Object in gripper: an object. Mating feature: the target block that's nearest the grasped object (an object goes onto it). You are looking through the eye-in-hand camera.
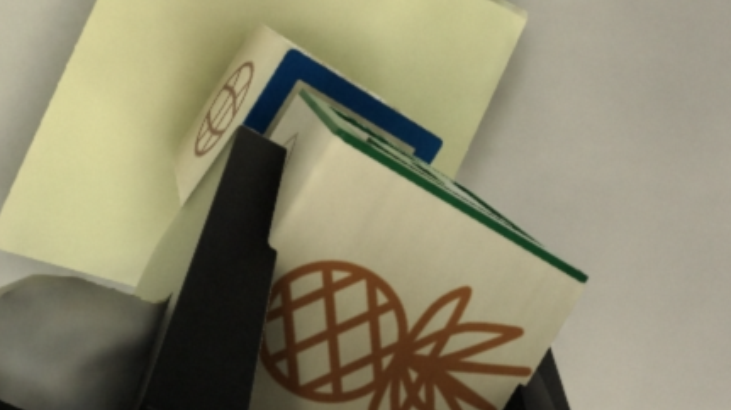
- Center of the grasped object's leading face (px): (335, 235)
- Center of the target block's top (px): (320, 179)
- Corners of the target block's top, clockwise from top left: (291, 45), (446, 139), (346, 300), (181, 222)
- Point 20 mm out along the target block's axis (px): (363, 236)
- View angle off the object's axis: 22°
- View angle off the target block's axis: 25°
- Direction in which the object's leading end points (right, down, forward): [-0.16, -0.09, 0.98]
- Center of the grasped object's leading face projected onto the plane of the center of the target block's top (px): (314, 204)
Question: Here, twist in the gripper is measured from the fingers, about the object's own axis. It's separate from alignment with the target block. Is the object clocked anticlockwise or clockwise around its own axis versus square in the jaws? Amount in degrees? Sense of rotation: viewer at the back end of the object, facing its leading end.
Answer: Clockwise, 1°
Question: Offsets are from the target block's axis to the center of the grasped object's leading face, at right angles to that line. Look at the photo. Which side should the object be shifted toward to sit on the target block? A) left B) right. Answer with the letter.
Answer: B
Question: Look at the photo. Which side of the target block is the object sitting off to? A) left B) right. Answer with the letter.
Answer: A
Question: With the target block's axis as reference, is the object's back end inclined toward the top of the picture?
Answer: Yes
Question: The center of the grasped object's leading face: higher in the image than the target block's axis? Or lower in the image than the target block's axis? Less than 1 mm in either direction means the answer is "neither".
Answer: Lower
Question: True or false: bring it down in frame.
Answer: False
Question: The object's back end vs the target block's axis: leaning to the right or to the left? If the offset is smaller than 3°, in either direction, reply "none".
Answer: Left
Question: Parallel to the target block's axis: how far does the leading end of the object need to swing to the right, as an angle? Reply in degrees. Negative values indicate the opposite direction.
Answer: -6
